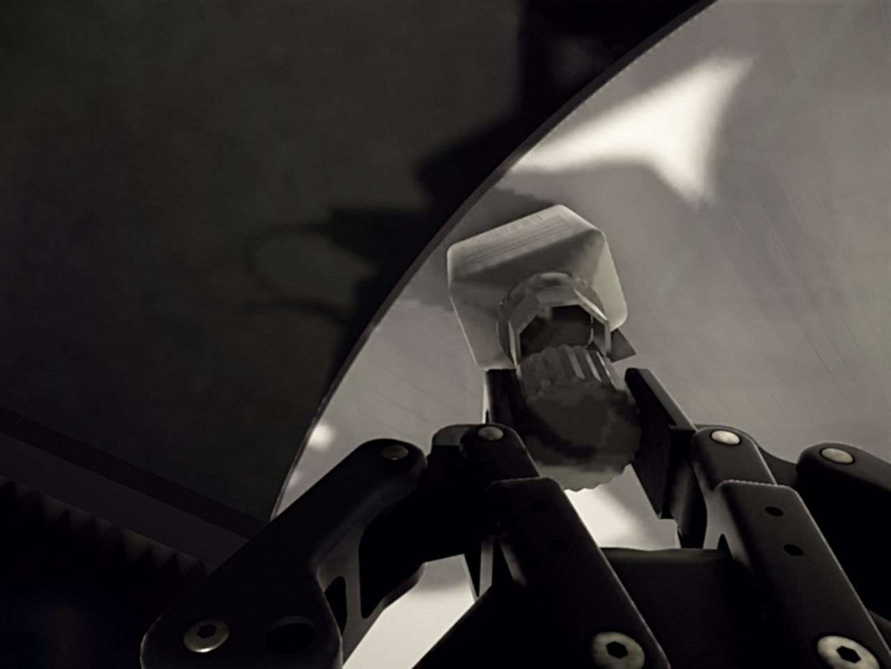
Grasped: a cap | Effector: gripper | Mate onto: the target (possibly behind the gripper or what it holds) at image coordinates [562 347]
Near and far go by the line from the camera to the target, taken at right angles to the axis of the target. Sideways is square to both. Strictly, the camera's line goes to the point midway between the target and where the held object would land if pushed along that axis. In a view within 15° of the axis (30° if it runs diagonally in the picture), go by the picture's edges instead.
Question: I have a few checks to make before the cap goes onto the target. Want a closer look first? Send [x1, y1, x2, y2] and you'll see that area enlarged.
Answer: [440, 210, 740, 510]
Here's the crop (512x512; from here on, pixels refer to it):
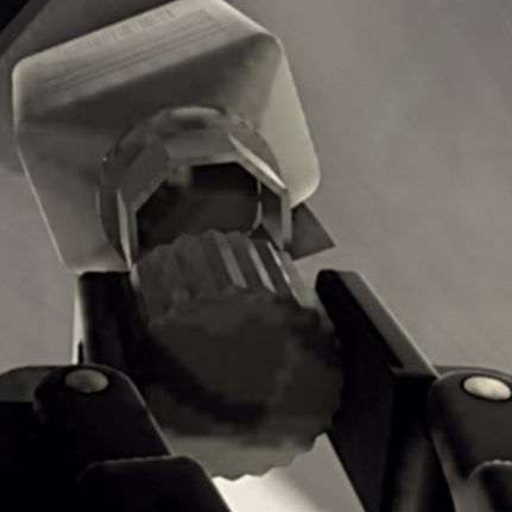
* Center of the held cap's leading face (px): (211, 325)
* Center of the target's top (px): (209, 234)
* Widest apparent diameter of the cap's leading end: 213 px
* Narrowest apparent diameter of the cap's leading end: 184 px
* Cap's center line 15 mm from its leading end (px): (229, 375)
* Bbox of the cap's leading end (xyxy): [105, 228, 317, 415]
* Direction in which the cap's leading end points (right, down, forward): [0.00, -0.38, 0.92]
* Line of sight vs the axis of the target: 22°
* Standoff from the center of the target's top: 5.4 mm
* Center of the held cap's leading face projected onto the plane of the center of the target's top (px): (205, 311)
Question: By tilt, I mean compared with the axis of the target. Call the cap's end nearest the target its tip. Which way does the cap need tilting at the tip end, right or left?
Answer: Left
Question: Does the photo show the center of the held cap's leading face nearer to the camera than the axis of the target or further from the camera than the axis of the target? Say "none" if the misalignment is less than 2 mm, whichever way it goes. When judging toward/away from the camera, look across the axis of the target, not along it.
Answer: Further
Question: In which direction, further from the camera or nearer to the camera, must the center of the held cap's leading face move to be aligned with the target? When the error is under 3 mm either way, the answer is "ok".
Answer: Nearer
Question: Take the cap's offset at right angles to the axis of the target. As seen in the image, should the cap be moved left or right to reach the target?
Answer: Right
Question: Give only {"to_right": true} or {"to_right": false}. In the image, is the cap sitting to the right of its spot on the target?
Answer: {"to_right": false}
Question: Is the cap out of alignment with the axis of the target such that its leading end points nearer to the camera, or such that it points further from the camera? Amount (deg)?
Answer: Nearer, 4°
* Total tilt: 4°
